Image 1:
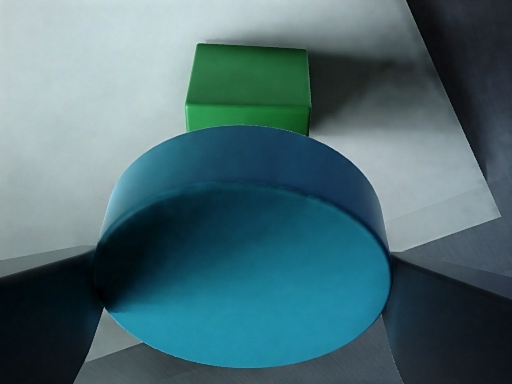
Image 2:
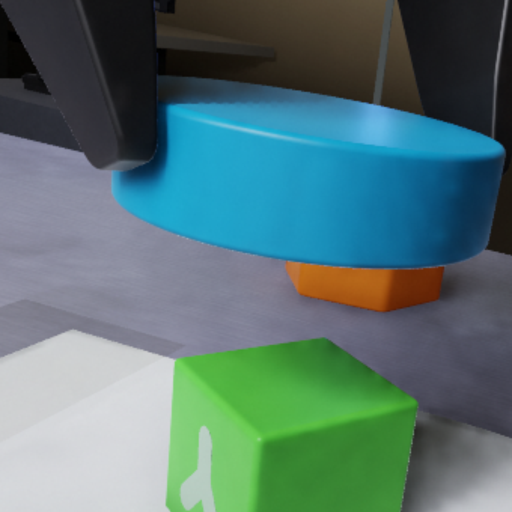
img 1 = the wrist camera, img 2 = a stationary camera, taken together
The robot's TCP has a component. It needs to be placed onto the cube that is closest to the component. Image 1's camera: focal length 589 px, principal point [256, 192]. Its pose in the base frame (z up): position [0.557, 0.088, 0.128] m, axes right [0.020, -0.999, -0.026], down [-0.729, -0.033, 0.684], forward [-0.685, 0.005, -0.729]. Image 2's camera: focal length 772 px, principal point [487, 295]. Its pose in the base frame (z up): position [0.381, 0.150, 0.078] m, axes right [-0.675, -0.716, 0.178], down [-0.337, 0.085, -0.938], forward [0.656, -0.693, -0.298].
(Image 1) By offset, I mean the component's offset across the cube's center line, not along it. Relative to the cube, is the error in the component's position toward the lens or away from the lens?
Toward the lens
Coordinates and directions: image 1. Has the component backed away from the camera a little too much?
No
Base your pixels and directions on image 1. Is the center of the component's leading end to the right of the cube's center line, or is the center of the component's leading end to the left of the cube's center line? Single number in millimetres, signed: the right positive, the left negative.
0.4
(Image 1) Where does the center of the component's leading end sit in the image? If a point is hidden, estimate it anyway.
[245, 231]
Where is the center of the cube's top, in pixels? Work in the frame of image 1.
[247, 155]
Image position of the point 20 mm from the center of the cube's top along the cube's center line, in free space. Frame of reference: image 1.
[243, 220]
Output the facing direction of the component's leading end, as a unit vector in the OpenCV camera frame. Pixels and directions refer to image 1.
[0.02, -0.69, 0.72]
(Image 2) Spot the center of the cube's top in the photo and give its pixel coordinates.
[297, 378]
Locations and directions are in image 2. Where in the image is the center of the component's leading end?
[310, 212]
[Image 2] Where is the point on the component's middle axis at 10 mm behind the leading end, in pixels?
[319, 143]
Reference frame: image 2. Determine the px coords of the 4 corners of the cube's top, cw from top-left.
[170, 356], [326, 334], [423, 401], [257, 439]
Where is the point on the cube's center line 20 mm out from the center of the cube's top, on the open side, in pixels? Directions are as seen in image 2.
[312, 252]
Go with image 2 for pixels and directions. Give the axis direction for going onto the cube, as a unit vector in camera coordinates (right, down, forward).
[-0.18, 0.94, 0.30]
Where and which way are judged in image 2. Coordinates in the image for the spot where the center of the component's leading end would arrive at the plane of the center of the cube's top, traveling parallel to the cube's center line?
[292, 372]
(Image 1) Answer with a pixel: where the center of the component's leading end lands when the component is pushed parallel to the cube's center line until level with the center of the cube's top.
[249, 147]
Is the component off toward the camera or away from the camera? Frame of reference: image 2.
away from the camera
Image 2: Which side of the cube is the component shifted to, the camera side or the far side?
The far side, 2.2 mm.
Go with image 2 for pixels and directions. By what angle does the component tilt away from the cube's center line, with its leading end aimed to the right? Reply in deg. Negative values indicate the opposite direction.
-0.7
